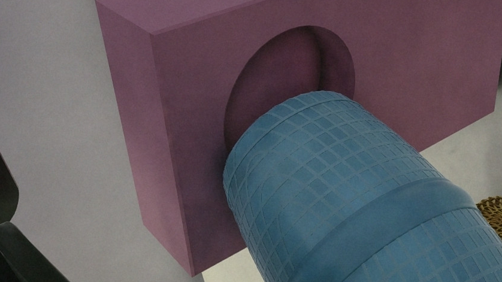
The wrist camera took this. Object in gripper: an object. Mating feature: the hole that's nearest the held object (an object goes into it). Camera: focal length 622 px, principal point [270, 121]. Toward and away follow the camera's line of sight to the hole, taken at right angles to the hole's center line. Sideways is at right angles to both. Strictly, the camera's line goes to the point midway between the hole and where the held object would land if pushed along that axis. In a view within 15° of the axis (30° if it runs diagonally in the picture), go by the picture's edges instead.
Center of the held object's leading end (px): [284, 143]
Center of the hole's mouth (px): [293, 107]
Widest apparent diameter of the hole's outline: 168 px
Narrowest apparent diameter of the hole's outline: 116 px
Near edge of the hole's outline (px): [240, 71]
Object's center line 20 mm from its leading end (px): [332, 204]
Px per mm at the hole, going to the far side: 2.8
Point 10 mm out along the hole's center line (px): [320, 122]
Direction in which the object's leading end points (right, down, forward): [-0.51, -0.65, 0.56]
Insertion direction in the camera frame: [-0.60, -0.38, 0.70]
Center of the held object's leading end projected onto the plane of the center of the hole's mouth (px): [269, 132]
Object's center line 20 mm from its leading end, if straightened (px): [342, 181]
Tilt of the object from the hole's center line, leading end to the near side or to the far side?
Near side
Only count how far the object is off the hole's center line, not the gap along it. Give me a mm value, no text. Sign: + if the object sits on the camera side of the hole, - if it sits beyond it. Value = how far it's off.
2.6
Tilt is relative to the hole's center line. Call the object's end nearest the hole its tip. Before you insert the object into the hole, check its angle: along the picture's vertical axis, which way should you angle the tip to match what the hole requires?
Down
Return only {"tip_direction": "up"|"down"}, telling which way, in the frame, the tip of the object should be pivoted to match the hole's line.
{"tip_direction": "down"}
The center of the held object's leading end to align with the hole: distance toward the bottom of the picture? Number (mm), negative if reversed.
-8.6
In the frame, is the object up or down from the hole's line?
It's down from the line in the frame.
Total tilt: 19°
